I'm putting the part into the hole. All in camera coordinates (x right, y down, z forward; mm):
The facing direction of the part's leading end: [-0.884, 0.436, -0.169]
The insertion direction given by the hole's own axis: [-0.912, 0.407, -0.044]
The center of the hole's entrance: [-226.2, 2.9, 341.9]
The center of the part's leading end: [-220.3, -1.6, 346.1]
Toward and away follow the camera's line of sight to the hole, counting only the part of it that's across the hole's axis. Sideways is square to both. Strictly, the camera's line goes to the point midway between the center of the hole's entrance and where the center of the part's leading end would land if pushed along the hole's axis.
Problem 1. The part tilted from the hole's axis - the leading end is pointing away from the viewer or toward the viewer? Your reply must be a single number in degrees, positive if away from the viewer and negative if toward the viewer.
-8

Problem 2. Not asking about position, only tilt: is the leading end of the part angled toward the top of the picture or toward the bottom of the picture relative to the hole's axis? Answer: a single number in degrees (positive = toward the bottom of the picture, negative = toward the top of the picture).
0

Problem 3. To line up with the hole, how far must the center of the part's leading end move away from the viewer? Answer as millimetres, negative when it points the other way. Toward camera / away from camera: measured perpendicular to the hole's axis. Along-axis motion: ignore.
-4.2

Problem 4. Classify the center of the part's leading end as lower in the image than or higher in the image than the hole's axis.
Higher
